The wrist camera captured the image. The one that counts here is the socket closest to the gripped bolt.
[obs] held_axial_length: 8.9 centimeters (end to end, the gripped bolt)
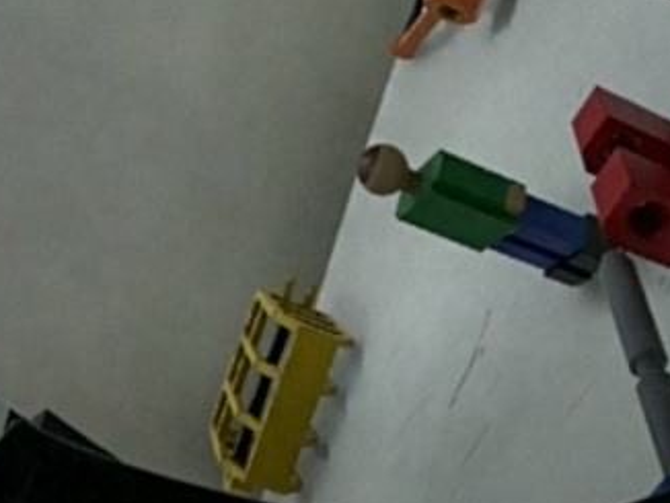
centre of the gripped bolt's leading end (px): (613, 258)
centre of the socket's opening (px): (622, 151)
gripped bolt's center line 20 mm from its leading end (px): (633, 317)
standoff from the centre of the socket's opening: 29.4 mm
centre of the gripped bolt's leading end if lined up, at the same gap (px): (650, 223)
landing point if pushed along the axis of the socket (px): (589, 183)
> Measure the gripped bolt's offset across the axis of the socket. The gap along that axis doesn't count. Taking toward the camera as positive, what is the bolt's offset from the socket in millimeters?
-5.7 mm
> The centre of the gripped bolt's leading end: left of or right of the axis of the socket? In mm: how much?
10.0 mm left
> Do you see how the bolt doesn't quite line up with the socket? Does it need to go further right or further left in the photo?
It needs to go further right.
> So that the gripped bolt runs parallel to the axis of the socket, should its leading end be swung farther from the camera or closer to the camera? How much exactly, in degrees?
0 degrees
